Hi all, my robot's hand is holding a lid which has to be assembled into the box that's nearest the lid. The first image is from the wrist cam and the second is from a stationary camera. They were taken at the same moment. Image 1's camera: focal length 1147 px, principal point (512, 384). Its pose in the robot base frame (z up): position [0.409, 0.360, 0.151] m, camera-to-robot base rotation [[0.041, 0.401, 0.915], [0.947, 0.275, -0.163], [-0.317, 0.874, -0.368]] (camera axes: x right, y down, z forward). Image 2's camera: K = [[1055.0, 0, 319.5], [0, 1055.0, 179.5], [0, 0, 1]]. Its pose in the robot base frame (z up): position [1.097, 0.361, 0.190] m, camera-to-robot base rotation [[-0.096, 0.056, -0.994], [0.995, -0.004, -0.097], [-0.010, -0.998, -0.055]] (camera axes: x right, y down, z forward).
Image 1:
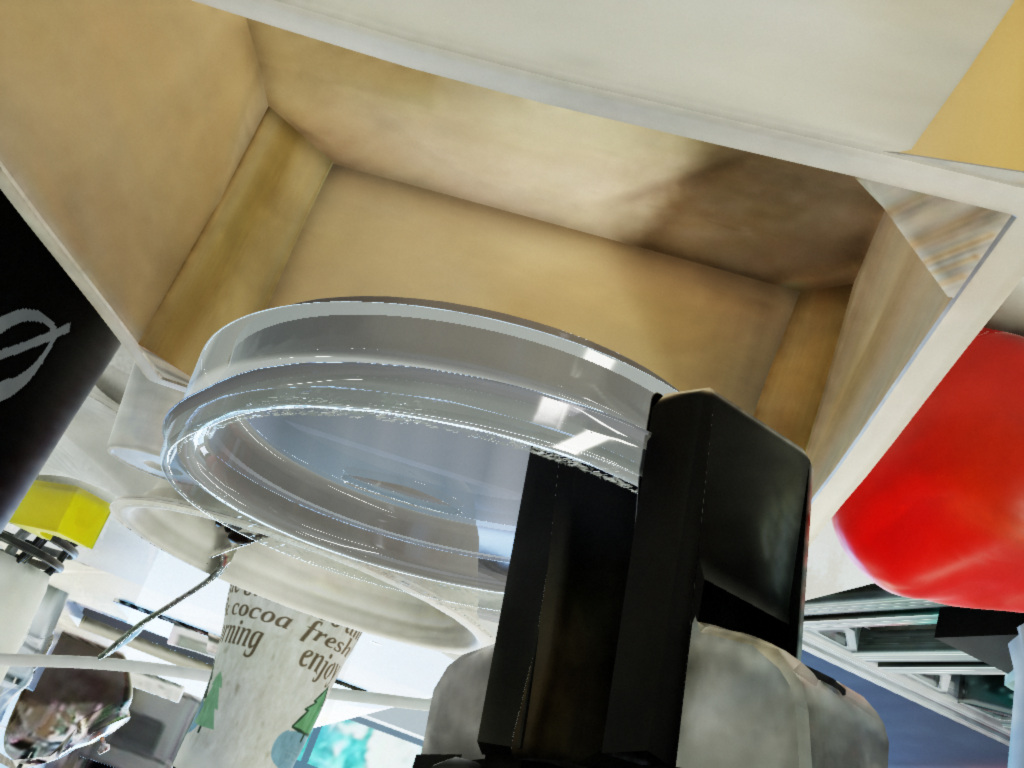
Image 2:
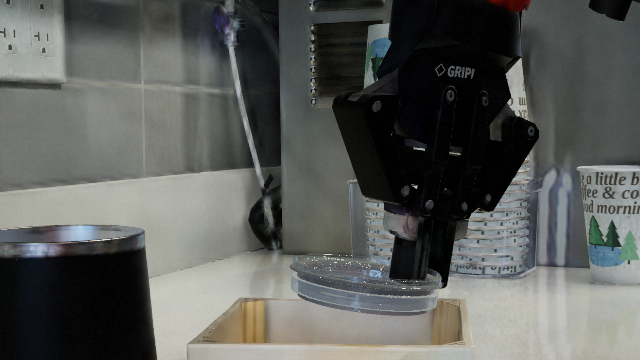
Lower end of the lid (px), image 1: (472, 417)
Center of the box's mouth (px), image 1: (421, 326)
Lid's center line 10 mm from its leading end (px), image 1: (457, 483)
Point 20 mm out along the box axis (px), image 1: (370, 450)
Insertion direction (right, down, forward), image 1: [0.32, -0.87, 0.37]
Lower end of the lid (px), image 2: (362, 301)
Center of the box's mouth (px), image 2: (341, 320)
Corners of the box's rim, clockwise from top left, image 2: (196, 343), (245, 299), (460, 301), (464, 347)
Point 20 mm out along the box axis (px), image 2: (340, 282)
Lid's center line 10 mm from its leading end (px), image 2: (365, 282)
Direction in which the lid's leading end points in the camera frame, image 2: [-0.12, 0.99, 0.06]
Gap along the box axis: 10.4 mm
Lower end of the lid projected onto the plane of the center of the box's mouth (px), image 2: (362, 321)
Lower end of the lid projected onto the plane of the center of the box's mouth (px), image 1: (496, 353)

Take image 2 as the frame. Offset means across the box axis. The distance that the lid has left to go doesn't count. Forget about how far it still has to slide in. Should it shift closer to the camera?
No

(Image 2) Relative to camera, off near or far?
Near

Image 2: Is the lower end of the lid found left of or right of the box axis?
Right

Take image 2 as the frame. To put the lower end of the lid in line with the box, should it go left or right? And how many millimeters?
11.2 mm left

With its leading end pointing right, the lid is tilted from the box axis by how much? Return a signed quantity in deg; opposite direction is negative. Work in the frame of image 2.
-7
